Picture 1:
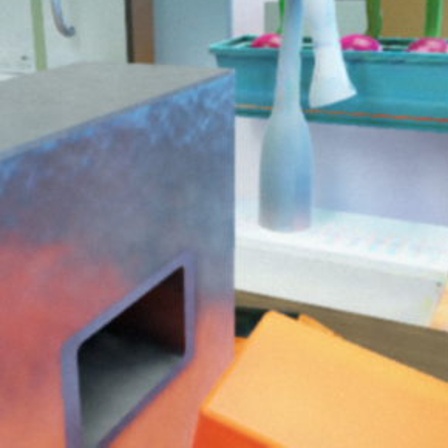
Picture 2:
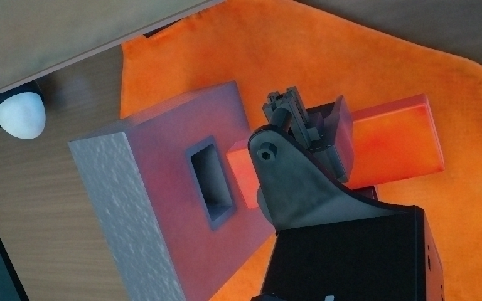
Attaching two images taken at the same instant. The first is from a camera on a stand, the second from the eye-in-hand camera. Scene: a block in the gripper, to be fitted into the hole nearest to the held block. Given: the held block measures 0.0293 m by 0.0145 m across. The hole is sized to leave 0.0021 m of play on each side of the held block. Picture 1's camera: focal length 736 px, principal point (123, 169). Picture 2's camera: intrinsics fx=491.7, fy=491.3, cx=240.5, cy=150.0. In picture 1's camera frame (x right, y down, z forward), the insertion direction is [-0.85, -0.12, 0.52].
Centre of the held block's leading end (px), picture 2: (240, 176)

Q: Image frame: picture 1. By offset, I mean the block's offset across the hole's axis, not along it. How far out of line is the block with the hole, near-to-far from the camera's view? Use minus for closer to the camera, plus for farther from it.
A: +2.1 mm

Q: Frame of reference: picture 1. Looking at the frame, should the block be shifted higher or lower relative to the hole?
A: Higher

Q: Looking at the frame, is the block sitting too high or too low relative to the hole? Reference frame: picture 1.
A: Too low
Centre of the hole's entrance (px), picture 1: (138, 351)
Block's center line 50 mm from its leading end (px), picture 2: (345, 152)
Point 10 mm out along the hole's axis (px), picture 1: (192, 367)
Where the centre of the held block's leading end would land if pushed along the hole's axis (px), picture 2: (214, 178)
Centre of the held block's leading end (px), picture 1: (227, 387)

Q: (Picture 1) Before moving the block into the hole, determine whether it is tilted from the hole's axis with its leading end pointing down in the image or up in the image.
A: Up

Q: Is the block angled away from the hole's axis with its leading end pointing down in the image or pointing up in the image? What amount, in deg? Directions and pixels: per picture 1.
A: Up, 9°

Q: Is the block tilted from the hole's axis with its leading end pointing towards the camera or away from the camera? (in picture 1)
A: Towards

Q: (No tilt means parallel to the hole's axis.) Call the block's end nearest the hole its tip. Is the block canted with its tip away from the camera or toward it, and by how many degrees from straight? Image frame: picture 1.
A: Tip toward the camera, 10°
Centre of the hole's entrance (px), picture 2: (212, 182)

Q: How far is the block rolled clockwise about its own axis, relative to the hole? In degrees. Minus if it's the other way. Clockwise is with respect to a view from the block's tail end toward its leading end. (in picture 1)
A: -3

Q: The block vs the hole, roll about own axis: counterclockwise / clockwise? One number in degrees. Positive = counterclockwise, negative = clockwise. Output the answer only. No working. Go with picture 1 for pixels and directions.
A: 3
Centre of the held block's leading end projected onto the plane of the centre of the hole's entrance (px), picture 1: (141, 361)
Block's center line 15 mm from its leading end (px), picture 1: (319, 430)
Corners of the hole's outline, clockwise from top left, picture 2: (189, 157), (212, 142), (233, 205), (212, 222)
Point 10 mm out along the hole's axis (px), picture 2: (229, 180)
